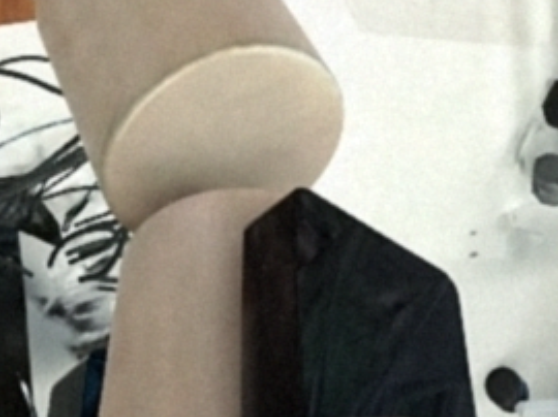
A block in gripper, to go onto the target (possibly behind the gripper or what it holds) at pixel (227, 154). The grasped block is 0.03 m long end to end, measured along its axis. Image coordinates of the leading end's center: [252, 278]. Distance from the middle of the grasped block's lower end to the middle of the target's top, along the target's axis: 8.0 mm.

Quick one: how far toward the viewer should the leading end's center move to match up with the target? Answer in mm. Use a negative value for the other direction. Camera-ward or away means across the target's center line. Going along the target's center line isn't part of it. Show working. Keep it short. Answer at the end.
Leading end at [252, 278], target at [227, 154]
Gap along the axis ≈ 8.0 mm
Pushed straight on, it lands at [225, 224]
Its miss has a component of 61.4 px away from the viewer
Scale that way ≈ 5.83 px/mm
Offset = 61.4 / 5.83 = 10.5 mm
Answer: 10.5
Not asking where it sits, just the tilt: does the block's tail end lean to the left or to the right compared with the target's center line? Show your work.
Leading end at [252, 278]
10 mm back along its center line: [249, 359]
If it were straight, that would be at [289, 355]
The difference has a component of 37.2 px to the left
At about 9.91 px/mm, that's 37.2 / 9.91 = 3.8 mm
Its tail end leans asin(3.8 / 10) = 22° that way, so its leading end points to the right
Answer: Left
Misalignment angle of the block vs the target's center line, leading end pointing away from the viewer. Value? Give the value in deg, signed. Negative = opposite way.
9
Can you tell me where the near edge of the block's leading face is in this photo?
[213, 186]
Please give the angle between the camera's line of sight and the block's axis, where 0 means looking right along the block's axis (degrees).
51 deg
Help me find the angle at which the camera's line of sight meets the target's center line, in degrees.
50 deg
